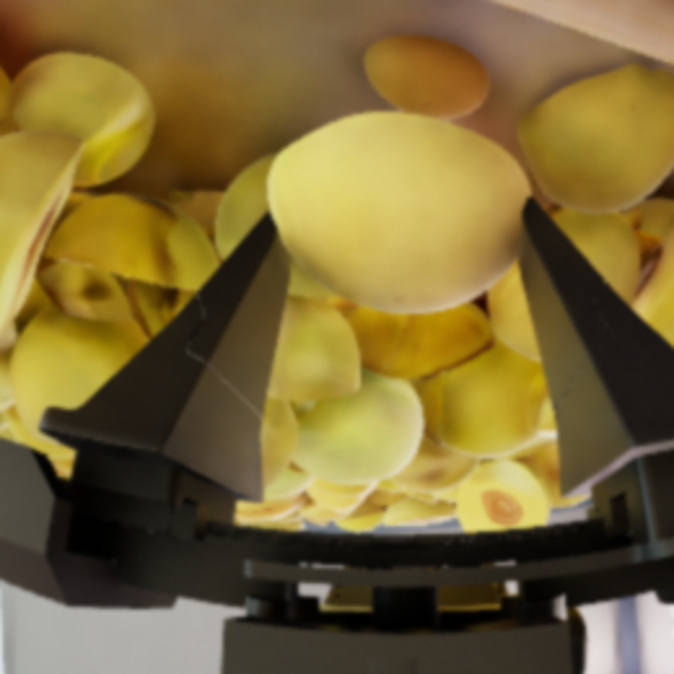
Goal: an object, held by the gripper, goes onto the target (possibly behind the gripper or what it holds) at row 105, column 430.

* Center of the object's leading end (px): (402, 200)
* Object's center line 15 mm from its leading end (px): (404, 249)
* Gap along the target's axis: 31 mm
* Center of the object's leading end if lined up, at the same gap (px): (438, 197)
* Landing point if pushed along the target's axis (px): (398, 108)
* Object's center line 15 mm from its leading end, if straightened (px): (405, 253)

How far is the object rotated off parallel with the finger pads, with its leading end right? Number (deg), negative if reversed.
-2

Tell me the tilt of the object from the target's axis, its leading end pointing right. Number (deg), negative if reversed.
0

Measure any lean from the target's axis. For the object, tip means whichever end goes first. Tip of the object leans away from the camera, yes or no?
Yes

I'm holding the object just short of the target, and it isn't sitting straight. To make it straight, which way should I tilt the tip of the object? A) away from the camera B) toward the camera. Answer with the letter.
B
